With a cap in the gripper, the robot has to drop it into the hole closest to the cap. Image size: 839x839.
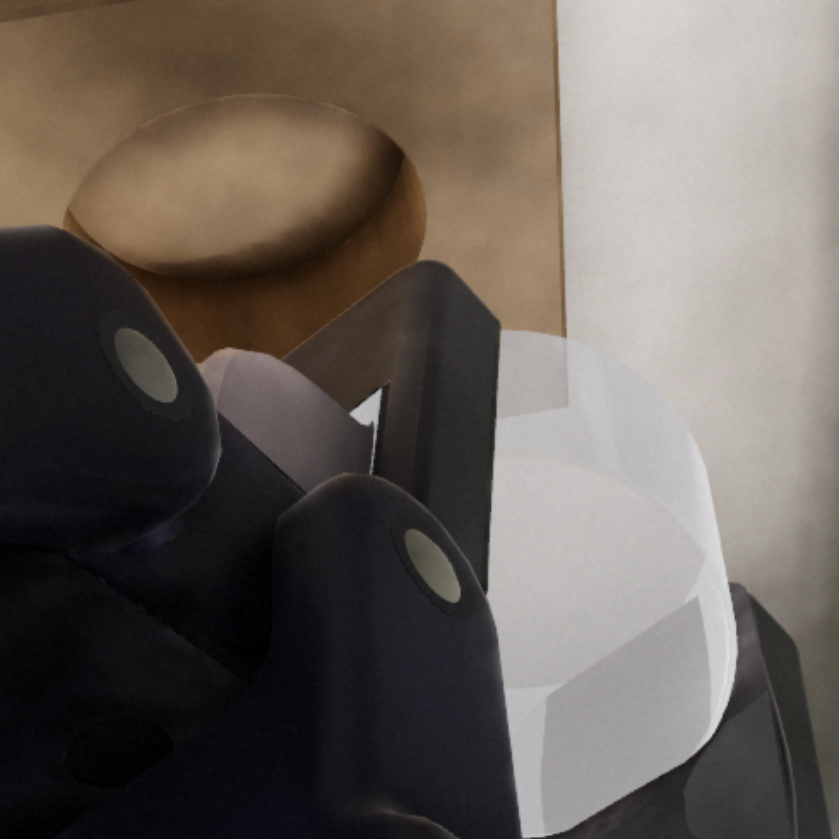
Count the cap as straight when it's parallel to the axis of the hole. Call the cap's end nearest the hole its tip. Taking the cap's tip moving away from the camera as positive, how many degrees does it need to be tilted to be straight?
-22.7°
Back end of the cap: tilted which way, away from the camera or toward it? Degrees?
Toward the camera, 22.7°
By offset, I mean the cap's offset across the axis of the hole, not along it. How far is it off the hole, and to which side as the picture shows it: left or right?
15.4 mm to the right
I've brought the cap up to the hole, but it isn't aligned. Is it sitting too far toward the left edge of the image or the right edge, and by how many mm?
The right edge, 15.4 mm
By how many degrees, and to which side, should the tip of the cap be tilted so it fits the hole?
8.9° to the left
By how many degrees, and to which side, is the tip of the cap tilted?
8.9° to the right
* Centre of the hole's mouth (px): (245, 237)
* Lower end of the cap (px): (505, 515)
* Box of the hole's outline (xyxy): [60, 93, 425, 365]
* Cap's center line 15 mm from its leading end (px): (504, 631)
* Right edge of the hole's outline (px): (425, 199)
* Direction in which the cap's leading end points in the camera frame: [0.09, -0.34, 0.94]
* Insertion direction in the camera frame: [-0.13, -0.64, 0.75]
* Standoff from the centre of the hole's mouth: 32.4 mm
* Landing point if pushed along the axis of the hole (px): (427, 216)
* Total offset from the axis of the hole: 15.5 mm
